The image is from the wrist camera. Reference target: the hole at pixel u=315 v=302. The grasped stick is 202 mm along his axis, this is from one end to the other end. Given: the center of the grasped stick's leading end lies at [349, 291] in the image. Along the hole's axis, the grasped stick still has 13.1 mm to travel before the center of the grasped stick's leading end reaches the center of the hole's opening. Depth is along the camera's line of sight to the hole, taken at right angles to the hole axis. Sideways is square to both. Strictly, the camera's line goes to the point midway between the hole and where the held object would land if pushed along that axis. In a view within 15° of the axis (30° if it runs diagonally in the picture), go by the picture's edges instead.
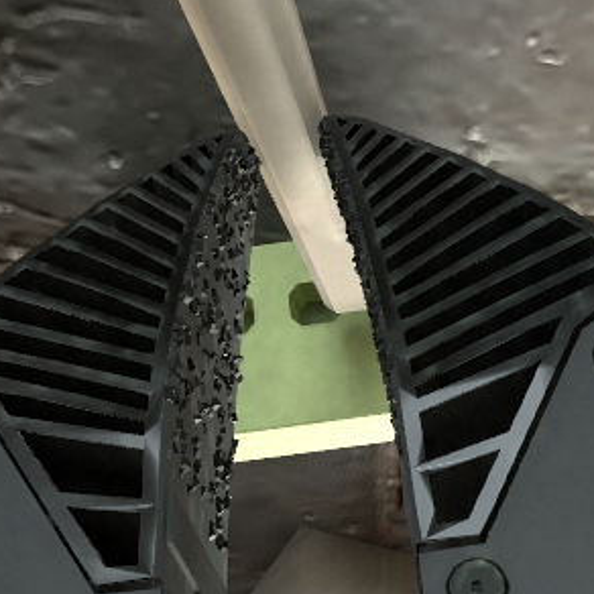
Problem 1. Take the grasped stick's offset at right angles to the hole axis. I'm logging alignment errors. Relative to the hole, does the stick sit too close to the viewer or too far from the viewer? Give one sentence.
It sits too close to the viewer.
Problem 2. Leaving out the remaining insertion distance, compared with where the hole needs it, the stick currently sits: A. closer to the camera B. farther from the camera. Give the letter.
A
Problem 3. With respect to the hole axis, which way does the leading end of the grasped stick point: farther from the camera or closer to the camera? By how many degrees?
4.6° farther
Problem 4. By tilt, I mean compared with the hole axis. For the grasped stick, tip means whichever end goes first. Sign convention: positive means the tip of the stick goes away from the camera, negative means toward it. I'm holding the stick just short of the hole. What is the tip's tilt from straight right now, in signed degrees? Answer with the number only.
4.6
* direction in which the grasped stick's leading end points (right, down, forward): [0.05, 0.28, 0.96]
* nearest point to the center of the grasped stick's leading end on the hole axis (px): [306, 284]
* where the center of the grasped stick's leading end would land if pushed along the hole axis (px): [356, 308]
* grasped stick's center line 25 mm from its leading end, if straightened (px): [333, 252]
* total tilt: 4.6°
